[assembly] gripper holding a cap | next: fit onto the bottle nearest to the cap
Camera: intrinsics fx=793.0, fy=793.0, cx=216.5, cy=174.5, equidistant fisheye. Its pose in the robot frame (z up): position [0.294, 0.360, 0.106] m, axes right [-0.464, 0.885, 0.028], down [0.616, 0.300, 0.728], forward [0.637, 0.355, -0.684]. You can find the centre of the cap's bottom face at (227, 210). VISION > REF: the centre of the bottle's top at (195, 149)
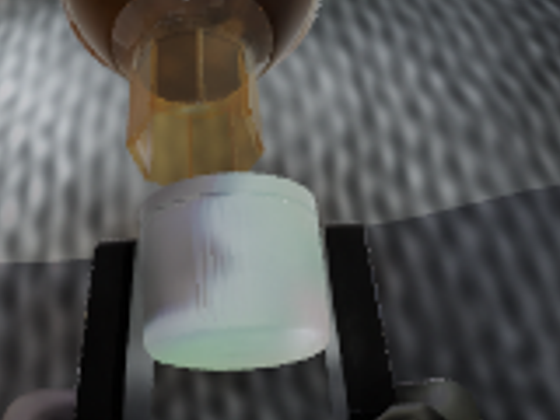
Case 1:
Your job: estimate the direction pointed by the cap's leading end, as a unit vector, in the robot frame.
[-0.27, -0.15, -0.95]
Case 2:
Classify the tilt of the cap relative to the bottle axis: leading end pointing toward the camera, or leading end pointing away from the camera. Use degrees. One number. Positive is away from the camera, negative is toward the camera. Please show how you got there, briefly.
If it were straight, the cap would be seen about 49° from end-on
It's seen about 67° from end-on
Its back end leans 67 - 49 = 18° away from the camera, so its leading end points toward the camera
Answer: -18
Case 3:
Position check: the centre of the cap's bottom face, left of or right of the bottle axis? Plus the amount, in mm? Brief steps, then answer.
Leading end at (227, 210), bottle at (195, 149)
Gap along the axis ≈ 16.9 mm
Pushed straight on, it lands at (224, 141)
Its miss has a component of 28.9 px right
Scale that way ≈ 5.39 px/mm
Offset = 28.9 / 5.39 = 5.4 mm
Answer: Right, 5.4 mm
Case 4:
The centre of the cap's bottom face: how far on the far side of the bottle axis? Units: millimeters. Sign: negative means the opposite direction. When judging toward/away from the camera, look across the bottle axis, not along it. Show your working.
Leading end at (227, 210), bottle at (195, 149)
Gap along the axis ≈ 16.9 mm
Pushed straight on, it lands at (224, 141)
Its miss has a component of 6.9 px toward the camera
Scale that way ≈ 3.83 px/mm
Offset = 6.9 / 3.83 = 1.8 mm
Answer: -1.8
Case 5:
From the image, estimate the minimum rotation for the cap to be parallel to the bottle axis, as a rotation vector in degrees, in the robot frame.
[9, -15, 0]
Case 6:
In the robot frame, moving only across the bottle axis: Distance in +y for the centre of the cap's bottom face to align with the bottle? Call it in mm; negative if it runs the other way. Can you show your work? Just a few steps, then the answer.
Move right ≈ -5.4 mm, along [-0.48, 0.88, 0.00]
Move away from the camera ≈ 1.8 mm, along [0.88, 0.48, 0.00]
y: -5.4 × 0.88 + 1.8 × 0.48 = -3.9 mm
Answer: -3.9
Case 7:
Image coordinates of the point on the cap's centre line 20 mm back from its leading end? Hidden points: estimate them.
(231, 324)
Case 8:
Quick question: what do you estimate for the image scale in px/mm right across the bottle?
5.4
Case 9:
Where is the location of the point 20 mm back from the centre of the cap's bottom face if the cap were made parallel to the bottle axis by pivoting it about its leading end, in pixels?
(232, 308)
